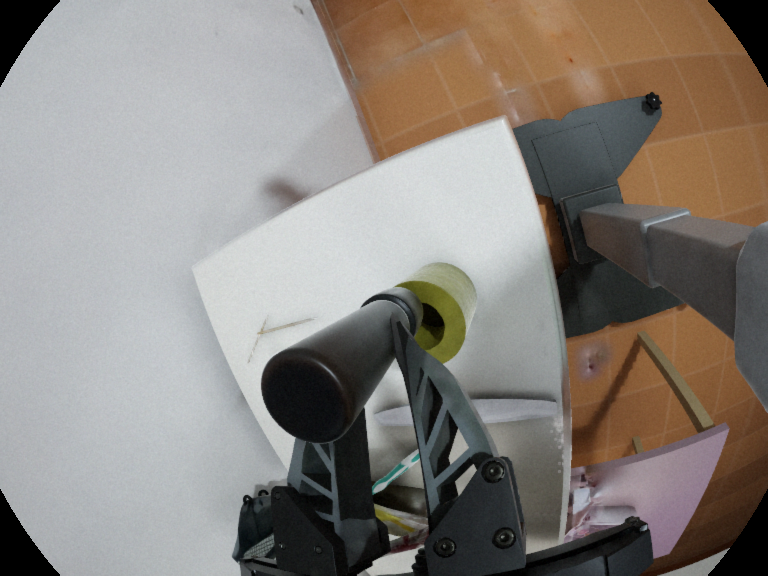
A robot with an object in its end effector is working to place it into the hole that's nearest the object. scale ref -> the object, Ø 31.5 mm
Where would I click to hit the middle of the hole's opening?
[418, 326]
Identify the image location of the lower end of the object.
[398, 311]
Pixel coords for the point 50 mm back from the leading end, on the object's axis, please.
[377, 332]
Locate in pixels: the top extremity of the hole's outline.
[420, 301]
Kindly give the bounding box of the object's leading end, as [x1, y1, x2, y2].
[374, 287, 423, 335]
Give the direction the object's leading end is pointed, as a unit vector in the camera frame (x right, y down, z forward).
[0.24, -0.11, 0.96]
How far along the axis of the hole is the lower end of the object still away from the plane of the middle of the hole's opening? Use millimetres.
5 mm
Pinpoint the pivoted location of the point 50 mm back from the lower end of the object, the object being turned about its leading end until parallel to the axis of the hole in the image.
[360, 347]
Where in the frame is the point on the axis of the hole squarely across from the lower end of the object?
[416, 329]
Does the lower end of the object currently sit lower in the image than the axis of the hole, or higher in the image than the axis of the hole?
Higher
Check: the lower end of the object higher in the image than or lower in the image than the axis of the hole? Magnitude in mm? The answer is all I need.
Higher, 10 mm
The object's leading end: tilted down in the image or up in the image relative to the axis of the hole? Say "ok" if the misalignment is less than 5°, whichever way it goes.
Down
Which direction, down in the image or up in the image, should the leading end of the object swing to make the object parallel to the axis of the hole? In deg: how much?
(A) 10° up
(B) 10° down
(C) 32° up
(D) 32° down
A
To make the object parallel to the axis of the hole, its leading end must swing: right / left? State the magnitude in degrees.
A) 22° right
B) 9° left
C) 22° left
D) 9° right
D
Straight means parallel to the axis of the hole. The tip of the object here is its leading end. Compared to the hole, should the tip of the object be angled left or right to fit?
Right.
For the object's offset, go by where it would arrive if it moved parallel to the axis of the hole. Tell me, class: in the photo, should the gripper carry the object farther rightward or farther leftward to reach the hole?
It should carry it farther rightward.
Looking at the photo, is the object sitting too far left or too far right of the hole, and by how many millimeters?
Too far left, 12 mm
